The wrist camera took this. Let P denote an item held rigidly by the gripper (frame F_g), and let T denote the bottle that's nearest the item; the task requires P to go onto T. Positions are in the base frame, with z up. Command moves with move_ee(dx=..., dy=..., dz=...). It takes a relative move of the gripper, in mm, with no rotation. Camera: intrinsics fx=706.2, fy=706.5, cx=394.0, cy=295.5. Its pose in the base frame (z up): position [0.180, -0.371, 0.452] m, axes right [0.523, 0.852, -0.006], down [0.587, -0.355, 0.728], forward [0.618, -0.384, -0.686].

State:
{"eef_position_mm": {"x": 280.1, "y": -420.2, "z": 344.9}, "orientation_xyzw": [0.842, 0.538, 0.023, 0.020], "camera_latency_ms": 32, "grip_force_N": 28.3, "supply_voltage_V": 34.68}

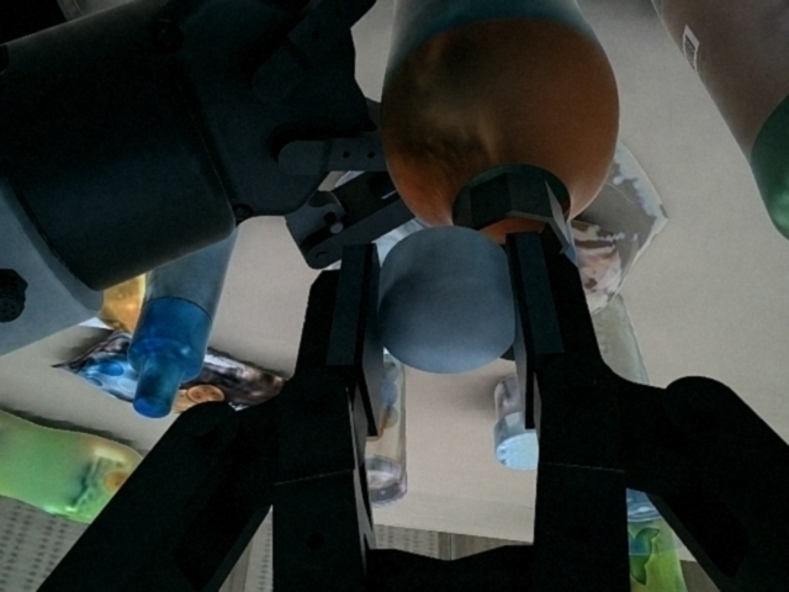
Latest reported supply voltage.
34.68 V
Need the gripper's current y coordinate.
-420.2 mm
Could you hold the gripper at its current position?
move_ee(dx=0.0, dy=0.0, dz=0.0)
